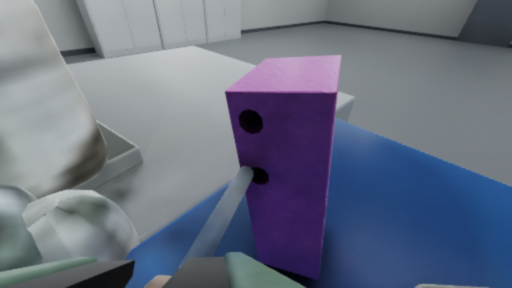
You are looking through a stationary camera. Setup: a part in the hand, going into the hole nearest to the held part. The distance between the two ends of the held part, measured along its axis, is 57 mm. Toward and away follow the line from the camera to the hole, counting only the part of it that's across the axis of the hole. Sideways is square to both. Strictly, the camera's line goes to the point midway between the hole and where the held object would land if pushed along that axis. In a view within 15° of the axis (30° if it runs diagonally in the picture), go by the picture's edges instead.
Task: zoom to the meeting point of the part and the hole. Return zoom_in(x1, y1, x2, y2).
zoom_in(190, 130, 300, 240)
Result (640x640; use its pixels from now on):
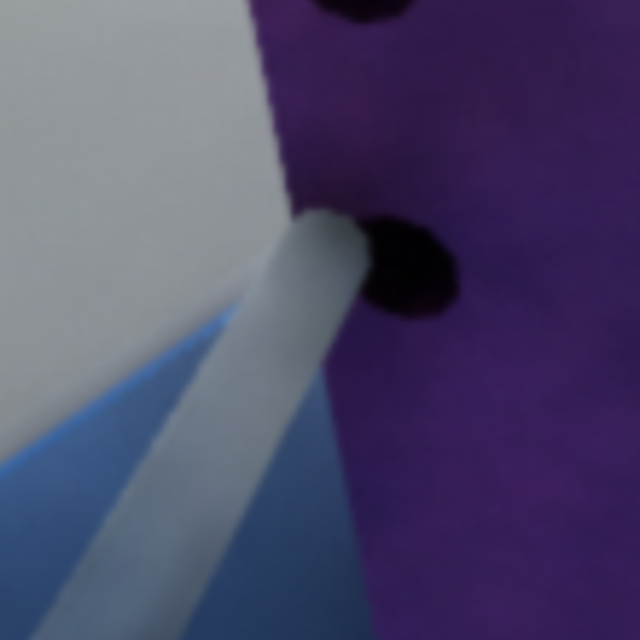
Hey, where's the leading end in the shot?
(333, 237)
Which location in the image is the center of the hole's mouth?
(398, 268)
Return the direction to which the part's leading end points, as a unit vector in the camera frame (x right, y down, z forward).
[0.33, -0.57, 0.76]
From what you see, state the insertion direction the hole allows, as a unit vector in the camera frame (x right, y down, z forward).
[0.34, -0.55, 0.77]
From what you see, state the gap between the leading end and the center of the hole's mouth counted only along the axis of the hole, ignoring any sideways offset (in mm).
1.2
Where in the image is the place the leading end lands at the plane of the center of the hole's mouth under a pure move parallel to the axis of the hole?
(340, 225)
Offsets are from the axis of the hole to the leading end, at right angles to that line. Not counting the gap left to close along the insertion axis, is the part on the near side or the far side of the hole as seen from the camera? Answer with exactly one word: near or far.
near
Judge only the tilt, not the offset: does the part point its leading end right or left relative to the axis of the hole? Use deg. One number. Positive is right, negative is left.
-1
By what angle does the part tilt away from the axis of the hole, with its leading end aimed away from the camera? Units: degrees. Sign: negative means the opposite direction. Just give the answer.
-1
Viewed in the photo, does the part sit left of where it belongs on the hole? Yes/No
Yes
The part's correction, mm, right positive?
4.7 mm
